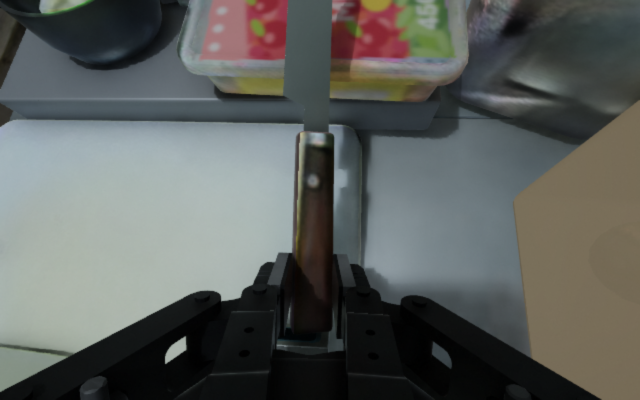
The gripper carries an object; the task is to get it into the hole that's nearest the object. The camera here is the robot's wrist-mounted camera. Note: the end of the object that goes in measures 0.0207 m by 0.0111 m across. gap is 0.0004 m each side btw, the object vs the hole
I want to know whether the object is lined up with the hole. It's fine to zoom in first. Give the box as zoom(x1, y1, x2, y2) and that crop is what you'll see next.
zoom(180, 190, 390, 400)
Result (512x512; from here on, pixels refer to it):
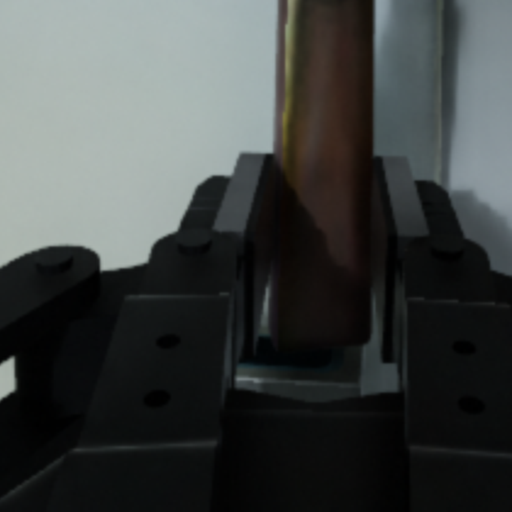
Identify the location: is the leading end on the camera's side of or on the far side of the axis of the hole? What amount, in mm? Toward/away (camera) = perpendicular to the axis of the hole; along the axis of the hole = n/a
0.0 mm
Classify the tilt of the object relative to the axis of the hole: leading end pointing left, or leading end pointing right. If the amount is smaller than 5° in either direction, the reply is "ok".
ok
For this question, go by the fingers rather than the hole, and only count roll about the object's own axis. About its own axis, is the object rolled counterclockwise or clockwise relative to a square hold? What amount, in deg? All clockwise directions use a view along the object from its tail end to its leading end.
counterclockwise, 13°
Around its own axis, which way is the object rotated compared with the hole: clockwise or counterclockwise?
counterclockwise
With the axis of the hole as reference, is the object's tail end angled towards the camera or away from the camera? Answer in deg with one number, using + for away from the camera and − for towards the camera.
-1
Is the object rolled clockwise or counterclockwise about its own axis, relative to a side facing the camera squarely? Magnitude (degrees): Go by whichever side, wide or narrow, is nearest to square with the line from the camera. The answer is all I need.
counterclockwise, 13°
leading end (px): (319, 341)
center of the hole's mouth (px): (280, 351)
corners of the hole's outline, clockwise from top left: (234, 335), (334, 340), (329, 369), (222, 363)
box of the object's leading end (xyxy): [267, 325, 372, 358]
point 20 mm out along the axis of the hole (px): (281, 256)
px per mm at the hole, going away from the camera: 2.4
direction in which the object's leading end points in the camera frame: [-0.02, 1.00, 0.09]
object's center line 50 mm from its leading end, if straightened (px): (324, 100)
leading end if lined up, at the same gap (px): (280, 341)
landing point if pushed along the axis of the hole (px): (319, 351)
